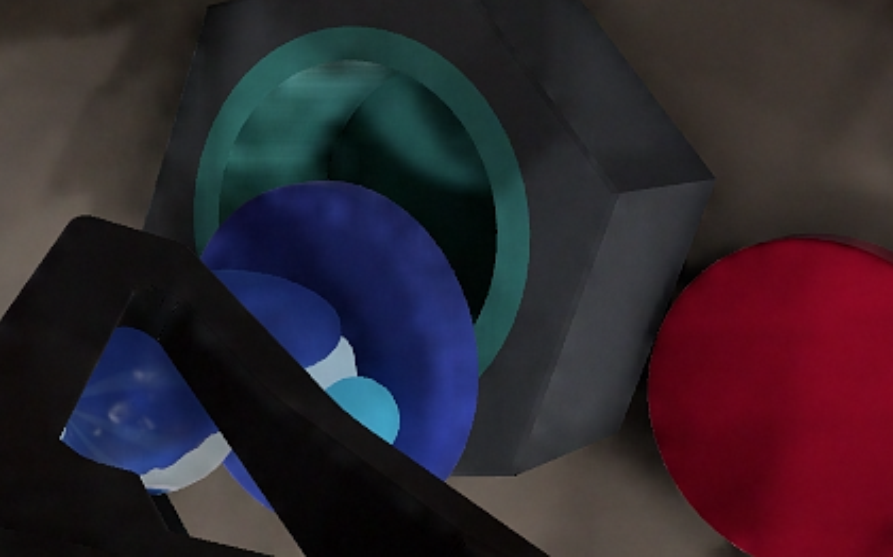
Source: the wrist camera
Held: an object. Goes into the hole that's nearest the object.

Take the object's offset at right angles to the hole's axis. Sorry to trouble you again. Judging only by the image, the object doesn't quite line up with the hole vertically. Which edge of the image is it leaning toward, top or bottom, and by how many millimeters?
Bottom, 16 mm

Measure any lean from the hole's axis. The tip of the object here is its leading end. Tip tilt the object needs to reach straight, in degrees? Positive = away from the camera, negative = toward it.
+5°

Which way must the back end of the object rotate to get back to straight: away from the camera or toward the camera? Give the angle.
Toward the camera, 5°

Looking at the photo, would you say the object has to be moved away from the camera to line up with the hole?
Yes
